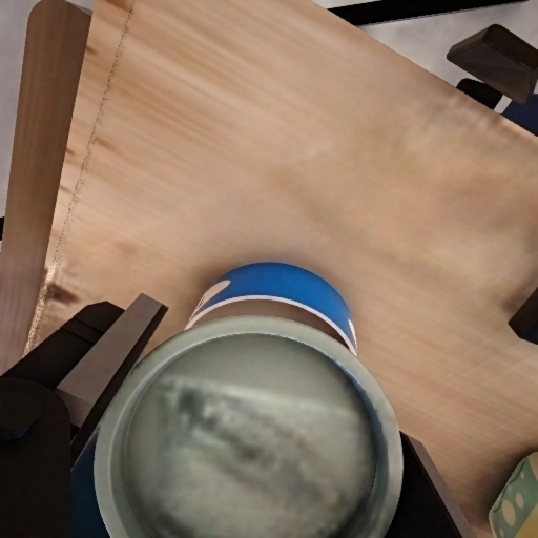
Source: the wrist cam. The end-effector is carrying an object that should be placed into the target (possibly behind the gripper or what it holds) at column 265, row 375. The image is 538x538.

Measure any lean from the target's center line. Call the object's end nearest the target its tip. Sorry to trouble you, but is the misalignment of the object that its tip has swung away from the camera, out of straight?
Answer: Yes
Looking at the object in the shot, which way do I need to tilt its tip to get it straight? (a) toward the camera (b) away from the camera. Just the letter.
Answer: a
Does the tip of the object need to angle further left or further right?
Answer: Further right
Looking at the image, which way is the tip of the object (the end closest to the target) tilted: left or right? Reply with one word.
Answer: left
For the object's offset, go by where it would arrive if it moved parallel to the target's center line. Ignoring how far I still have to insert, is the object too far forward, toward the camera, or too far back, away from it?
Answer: It's too far forward.
